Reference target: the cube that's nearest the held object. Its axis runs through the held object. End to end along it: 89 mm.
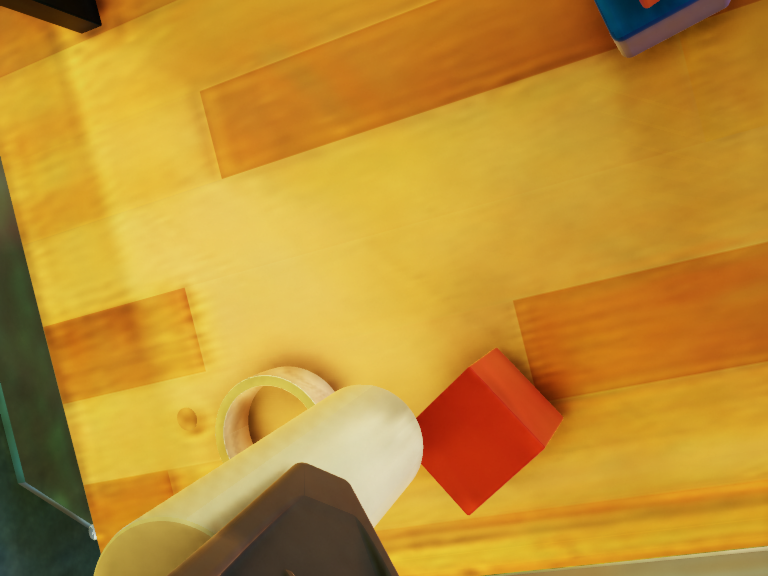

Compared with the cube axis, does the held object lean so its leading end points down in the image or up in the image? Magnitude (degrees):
1° up

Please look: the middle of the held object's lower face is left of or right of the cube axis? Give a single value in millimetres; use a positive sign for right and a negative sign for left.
-19.8

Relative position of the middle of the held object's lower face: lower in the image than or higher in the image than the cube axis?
higher

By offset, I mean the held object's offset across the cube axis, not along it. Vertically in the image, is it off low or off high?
High

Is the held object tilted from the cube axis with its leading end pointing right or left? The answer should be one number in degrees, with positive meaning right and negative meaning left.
-4

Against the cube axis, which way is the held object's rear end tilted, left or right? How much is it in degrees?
4° right
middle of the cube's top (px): (468, 442)
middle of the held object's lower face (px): (367, 441)
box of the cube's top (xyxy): [395, 365, 546, 518]
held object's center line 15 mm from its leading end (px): (346, 459)
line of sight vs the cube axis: 22°
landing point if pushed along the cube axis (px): (396, 421)
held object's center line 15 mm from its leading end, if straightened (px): (342, 458)
